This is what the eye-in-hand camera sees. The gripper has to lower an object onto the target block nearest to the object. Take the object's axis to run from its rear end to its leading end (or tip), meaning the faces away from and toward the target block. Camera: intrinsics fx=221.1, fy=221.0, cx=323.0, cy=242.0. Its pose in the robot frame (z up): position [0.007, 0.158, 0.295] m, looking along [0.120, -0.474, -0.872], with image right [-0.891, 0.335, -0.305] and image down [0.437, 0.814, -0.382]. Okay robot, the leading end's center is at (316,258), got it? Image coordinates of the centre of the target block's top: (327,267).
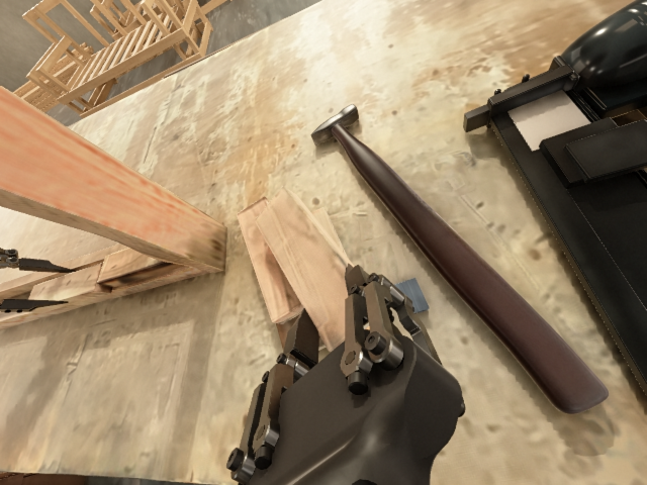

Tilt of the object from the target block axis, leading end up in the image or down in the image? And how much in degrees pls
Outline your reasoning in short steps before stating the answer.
Leading end at (316,258)
20 mm back along its center line: (304,255)
If it were straight, that would be at (308,251)
The difference has a component of 2.3 px down in the image
At about 1.03 px/mm, that's 2.3 / 1.03 = 2.2 mm
Its rear end leans asin(2.2 / 20) = 6° that way, so its leading end points up in the image
=> Up, 6 degrees
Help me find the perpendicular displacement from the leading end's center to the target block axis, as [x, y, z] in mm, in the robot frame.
[-2.0, -1.7, 0.0]
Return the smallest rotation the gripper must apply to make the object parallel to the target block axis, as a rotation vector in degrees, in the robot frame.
[1, -15, 0]
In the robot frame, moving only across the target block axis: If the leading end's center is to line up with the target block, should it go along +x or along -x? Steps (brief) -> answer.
Move right ≈ 1.2 mm, along [-0.94, 0.35, 0.00]
Move down in the image ≈ -2.3 mm, along [0.35, 0.94, 0.00]
x: 1.2 × -0.94 + -2.3 × 0.35 = -1.9 mm
=> -x
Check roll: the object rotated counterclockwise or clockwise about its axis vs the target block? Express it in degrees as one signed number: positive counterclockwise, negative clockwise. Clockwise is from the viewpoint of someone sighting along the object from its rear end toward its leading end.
14
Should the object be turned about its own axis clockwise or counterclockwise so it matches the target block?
Clockwise
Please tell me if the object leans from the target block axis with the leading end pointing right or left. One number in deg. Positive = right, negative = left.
14
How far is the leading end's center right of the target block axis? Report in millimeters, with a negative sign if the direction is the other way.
-1.2
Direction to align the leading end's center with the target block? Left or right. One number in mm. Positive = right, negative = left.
1.2
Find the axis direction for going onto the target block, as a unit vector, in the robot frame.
[0.00, 0.00, -1.00]
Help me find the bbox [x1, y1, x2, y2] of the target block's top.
[291, 206, 378, 346]
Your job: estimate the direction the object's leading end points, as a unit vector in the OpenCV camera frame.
[0.52, 0.24, 0.82]
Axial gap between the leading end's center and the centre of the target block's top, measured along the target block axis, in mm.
Unclear at this size: probably 22 to 48 mm. A closer look would help.
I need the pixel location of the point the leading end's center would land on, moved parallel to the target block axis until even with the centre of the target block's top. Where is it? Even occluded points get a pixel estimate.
(326,269)
